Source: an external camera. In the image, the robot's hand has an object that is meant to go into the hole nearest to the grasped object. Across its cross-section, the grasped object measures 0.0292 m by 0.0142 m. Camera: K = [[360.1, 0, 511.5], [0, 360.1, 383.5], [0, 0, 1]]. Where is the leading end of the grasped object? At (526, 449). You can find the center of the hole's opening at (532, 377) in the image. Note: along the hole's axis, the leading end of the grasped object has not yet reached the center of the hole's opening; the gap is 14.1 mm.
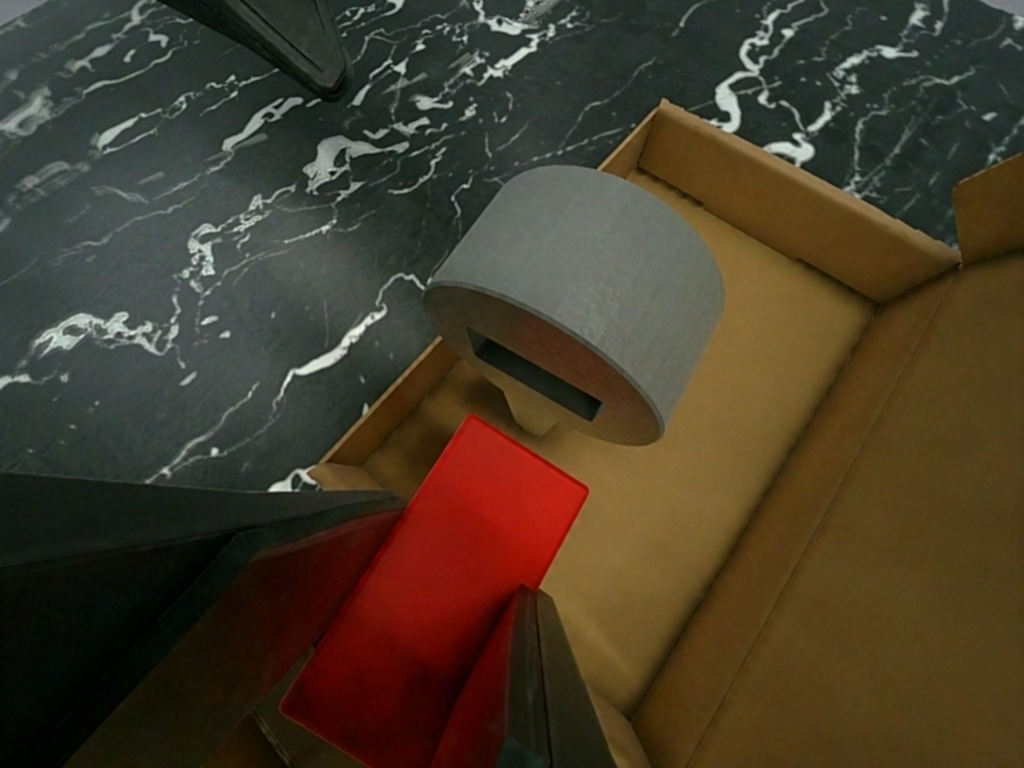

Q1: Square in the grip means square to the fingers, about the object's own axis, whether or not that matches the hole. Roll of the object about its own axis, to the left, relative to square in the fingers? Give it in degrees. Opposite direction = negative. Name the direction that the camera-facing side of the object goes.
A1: -11
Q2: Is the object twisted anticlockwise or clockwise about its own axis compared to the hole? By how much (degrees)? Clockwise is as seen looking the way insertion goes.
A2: 11 degrees clockwise
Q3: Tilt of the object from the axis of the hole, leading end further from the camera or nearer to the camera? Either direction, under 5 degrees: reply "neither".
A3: neither
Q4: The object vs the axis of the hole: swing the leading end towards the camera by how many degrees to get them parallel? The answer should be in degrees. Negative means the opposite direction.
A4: -1
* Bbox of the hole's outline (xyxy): [464, 324, 607, 422]
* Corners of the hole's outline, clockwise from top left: (464, 324), (607, 404), (590, 422), (475, 356)
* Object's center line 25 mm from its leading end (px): (462, 556)
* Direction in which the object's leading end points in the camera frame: [0.52, -0.82, 0.21]
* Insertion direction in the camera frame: [0.52, -0.82, 0.24]
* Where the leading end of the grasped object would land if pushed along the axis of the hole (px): (558, 396)
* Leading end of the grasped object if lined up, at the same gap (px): (498, 431)
